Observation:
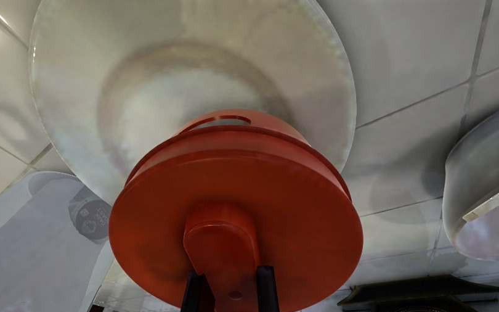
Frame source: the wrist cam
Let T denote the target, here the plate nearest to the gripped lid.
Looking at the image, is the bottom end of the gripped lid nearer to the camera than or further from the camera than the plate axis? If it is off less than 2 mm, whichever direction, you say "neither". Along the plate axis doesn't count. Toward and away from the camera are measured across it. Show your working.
Leading end at [236, 194], plate at [199, 165]
Gap along the axis ≈ 13.9 mm
Pushed straight in, it lands at [237, 182]
Its miss has a component of 8.7 px further from the camera
Scale that way ≈ 1.0 px/mm
Offset = 8.7 / 1.0 = 8.7 mm
=> Further
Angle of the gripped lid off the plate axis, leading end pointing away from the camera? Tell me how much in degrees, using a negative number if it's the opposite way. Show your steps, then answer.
If it were straight, the gripped lid would be seen about 45° from end-on
It's seen about 35° from end-on
Its back end leans 45 - 35 = 10° nearer to the camera, so its leading end points further from the camera
=> +10
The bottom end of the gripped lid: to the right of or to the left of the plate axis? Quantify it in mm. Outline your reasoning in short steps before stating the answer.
Leading end at [236, 194], plate at [199, 165]
Gap along the axis ≈ 13.9 mm
Pushed straight in, it lands at [237, 182]
Its miss has a component of 40.8 px to the right
Scale that way ≈ 1.3 px/mm
Offset = 40.8 / 1.3 = 31.4 mm
=> Right, 31.4 mm
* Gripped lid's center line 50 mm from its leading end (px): [233, 247]
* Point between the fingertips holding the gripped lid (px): [233, 276]
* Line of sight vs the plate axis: 39°
